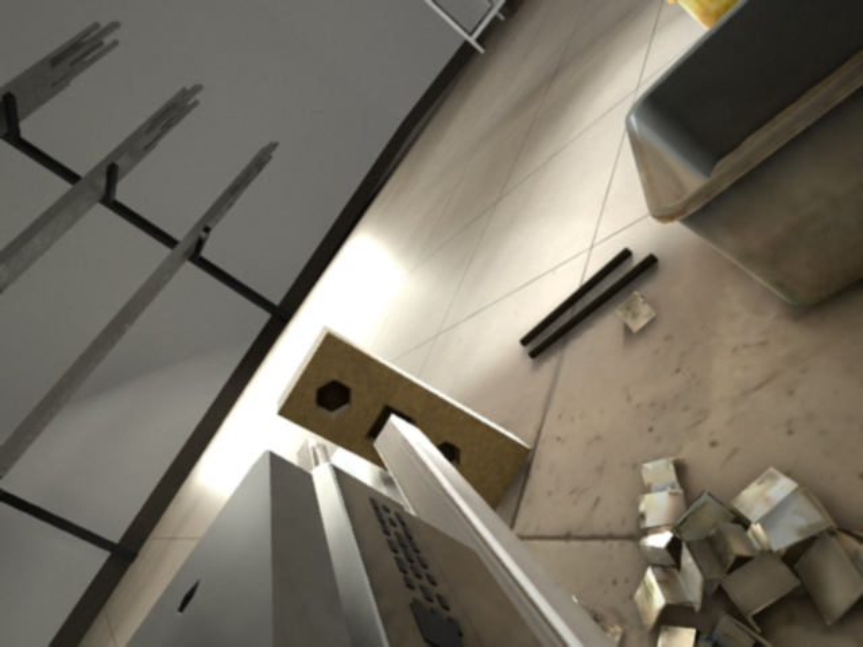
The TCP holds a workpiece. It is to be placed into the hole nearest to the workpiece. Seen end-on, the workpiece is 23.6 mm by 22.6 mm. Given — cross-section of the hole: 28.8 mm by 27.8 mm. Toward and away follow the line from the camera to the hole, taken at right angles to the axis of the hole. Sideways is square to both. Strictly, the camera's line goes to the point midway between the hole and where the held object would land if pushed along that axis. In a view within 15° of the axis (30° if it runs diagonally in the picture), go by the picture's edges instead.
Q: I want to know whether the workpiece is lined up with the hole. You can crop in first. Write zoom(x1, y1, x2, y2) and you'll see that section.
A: zoom(320, 360, 460, 500)
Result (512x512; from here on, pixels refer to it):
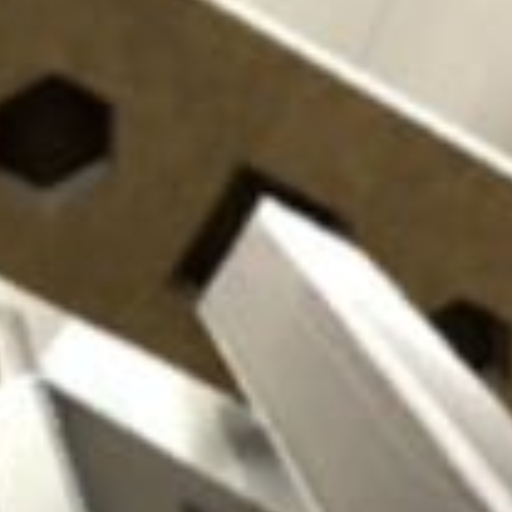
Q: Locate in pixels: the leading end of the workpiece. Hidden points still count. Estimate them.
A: [281, 281]
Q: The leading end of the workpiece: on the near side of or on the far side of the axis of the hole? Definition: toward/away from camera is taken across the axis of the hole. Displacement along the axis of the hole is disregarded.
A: Near side
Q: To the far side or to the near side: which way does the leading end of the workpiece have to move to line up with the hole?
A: Far side
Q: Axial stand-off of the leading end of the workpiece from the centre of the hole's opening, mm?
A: Can't tell exactly at this size: probably 3 to 44 mm. A closer look would settle it.
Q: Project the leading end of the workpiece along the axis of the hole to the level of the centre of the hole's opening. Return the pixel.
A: [250, 229]
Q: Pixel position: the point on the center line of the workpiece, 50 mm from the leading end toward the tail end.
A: [348, 372]
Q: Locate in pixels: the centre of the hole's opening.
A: [261, 255]
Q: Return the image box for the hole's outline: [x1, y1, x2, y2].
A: [163, 160, 357, 348]
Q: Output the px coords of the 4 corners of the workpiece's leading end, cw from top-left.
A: [264, 196], [366, 254], [298, 365], [195, 309]
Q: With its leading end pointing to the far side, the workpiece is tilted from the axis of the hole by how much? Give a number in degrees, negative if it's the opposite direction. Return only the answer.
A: 1
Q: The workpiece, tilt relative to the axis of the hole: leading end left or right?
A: Left
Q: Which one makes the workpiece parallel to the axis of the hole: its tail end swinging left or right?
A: Left
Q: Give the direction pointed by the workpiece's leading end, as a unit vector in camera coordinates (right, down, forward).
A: [-0.27, -0.09, 0.96]
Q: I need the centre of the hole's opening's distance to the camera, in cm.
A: 40.4 cm
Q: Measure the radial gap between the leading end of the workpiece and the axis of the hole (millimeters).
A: 5.8 mm
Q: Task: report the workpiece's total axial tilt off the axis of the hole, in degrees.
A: 2 degrees
